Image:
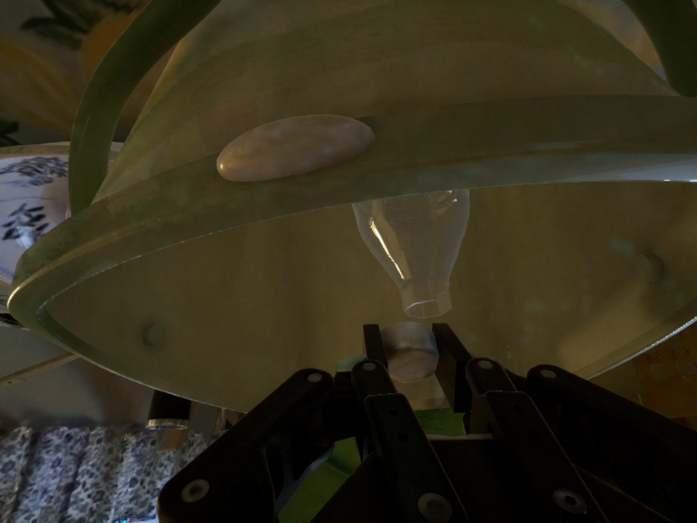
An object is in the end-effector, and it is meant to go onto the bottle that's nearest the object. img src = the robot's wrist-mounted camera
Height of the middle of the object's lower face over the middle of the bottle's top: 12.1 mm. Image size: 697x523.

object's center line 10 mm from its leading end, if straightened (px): [407, 361]
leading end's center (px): [404, 340]
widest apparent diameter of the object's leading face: 61 px
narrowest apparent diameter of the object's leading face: 38 px
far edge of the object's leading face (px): [408, 358]

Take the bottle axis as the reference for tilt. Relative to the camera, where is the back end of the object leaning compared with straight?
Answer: Toward the camera
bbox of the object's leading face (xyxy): [374, 320, 434, 358]

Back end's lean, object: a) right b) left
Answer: a

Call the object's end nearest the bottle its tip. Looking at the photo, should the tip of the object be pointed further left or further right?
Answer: It should be pointed further right.
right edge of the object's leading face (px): [435, 335]

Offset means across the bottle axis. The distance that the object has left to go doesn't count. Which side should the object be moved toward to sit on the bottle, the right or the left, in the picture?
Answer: right

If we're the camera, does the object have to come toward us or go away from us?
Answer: toward us

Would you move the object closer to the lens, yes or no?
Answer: Yes
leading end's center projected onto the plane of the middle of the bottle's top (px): [401, 315]
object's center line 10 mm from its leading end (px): [407, 358]
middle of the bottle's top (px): [427, 309]
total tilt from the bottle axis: 21 degrees
